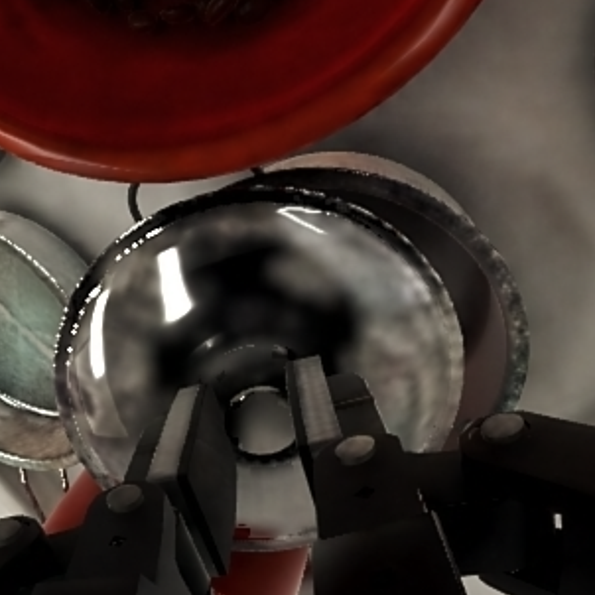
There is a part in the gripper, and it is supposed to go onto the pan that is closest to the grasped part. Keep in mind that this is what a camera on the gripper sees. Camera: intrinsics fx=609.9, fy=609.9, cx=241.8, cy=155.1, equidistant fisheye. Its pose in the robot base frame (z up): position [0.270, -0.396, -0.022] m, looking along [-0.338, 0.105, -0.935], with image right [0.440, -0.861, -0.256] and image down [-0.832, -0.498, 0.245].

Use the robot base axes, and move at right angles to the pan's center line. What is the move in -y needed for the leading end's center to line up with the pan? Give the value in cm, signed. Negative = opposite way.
1.11
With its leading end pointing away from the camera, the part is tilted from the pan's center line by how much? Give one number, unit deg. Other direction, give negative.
14
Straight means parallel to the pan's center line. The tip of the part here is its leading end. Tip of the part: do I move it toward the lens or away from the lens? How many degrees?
Toward the lens, 14°
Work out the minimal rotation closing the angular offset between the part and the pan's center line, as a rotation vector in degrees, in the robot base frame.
[-9, -16, 0]
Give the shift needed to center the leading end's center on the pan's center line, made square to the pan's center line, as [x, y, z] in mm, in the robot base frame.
[2.2, -11.1, 0.0]
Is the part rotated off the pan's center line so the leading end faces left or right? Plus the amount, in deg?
Left, 13°
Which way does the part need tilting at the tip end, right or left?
Right
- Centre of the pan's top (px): (322, 365)
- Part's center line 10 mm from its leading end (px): (262, 415)
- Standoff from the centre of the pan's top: 1.84 cm
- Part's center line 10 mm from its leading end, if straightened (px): (249, 422)
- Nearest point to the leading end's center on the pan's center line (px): (310, 411)
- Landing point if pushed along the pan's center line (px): (278, 349)
